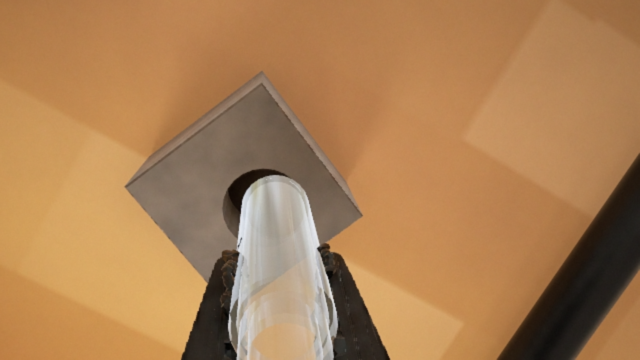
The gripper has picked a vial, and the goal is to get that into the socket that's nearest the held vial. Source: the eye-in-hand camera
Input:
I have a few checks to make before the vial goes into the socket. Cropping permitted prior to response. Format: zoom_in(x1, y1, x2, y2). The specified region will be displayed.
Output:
zoom_in(160, 110, 360, 310)
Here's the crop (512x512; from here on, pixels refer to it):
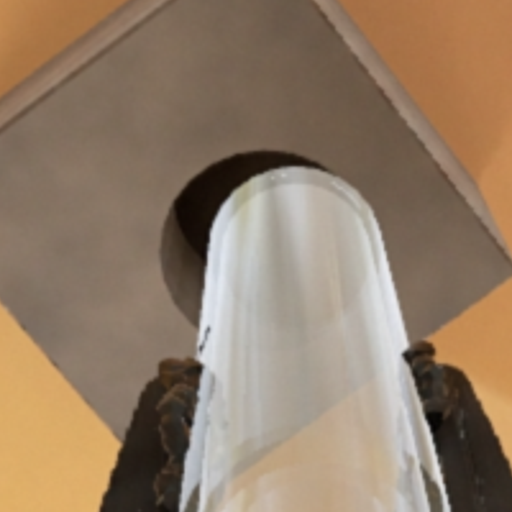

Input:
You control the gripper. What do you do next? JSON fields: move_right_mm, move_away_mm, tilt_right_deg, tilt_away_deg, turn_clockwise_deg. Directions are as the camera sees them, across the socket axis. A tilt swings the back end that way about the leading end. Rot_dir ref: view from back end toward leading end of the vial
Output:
{"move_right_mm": -2.9, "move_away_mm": 0.5, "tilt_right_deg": 0, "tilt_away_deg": 0, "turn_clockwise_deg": 0}

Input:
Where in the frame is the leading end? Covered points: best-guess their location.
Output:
(295, 247)

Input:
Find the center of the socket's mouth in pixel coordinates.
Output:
(265, 252)

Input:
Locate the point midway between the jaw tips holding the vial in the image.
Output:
(305, 400)

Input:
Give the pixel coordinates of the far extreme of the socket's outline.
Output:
(269, 352)

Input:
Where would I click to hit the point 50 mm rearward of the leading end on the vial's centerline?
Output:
(308, 440)

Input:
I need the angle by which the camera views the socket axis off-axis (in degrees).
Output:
16°

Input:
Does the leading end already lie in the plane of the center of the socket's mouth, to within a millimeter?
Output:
yes

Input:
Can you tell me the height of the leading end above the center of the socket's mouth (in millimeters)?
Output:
0.2 mm

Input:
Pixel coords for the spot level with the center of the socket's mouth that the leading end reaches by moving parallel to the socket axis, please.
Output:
(295, 247)
